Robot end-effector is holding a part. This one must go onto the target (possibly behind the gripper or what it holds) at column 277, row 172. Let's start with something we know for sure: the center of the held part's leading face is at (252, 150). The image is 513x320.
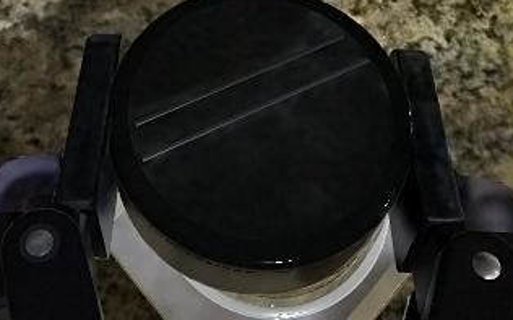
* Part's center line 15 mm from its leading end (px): (258, 117)
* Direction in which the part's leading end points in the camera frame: [-0.03, 0.58, 0.81]

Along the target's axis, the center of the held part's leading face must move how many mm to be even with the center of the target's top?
Can't tell exactly from nearly end-on: about 4 to 20 mm. A side view would help.
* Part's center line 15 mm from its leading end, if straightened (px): (257, 127)
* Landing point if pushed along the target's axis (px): (249, 166)
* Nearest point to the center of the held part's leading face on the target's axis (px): (283, 156)

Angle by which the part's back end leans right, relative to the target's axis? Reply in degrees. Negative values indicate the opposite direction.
1

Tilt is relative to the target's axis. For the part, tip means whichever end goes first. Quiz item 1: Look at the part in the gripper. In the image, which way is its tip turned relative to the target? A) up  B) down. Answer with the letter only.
B

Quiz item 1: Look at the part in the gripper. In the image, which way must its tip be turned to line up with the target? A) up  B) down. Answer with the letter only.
A

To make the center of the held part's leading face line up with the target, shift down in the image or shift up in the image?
Down
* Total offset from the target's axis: 6 mm
